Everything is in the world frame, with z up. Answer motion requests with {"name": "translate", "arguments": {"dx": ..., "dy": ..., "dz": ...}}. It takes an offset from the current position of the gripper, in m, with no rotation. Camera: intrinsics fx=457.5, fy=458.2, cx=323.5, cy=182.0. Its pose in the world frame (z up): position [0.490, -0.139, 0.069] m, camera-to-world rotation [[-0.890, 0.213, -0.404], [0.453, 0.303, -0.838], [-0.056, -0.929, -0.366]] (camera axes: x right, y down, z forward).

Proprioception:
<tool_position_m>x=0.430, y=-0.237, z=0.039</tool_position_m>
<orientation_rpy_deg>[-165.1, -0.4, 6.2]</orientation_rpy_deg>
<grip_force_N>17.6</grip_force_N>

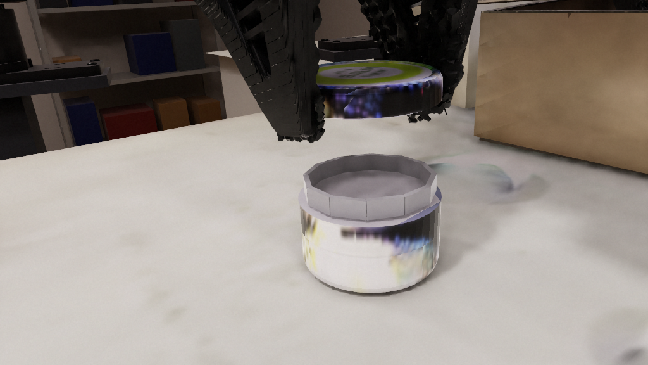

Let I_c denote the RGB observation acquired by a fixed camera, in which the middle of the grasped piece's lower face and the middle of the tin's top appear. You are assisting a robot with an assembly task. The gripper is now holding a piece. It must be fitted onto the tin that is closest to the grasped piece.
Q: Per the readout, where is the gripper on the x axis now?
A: 0.430
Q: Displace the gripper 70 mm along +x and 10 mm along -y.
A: {"name": "translate", "arguments": {"dx": 0.070, "dy": -0.010, "dz": 0.000}}
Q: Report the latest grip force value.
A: 17.6 N
